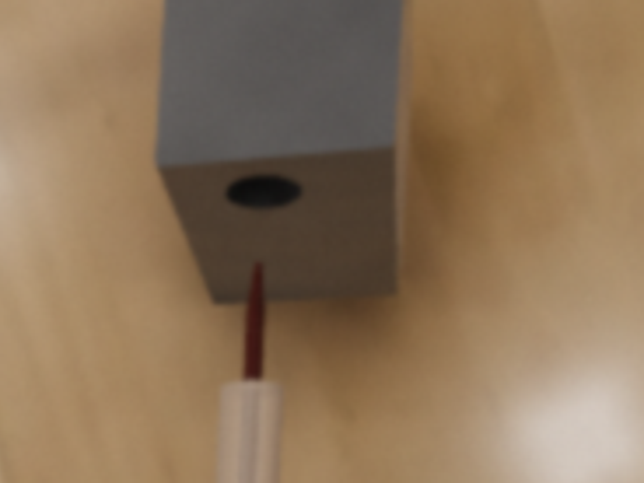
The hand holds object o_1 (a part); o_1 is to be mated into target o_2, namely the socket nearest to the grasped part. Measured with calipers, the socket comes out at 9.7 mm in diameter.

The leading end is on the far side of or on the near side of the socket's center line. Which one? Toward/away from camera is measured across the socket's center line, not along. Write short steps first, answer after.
Leading end at (258, 263), socket at (263, 192)
Gap along the axis ≈ 9.7 mm
Pushed straight in, it lands at (262, 187)
Its miss has a component of 5.4 px to the near side
Scale that way ≈ 3.46 px/mm
Offset = 5.4 / 3.46 = 1.6 mm
Final answer: Near side
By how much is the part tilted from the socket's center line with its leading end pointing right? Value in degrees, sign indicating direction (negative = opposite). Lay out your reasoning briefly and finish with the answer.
Leading end at (258, 263)
20 mm back along its center line: (250, 420)
If it were straight, that would be at (248, 420)
The difference has a component of 1.3 px right
At about 7.92 px/mm, that's 1.3 / 7.92 = 0.2 mm
Its rear end leans asin(0.2 / 20) = 1° that way, so its leading end points left
Final answer: -1
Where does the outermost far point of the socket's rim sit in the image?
(262, 208)
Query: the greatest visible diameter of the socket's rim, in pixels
76
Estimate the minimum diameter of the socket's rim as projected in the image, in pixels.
33
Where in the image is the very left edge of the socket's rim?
(225, 193)
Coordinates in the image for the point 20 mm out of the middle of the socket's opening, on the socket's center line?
(254, 348)
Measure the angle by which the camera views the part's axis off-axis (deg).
69
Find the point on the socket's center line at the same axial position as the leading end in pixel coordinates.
(258, 268)
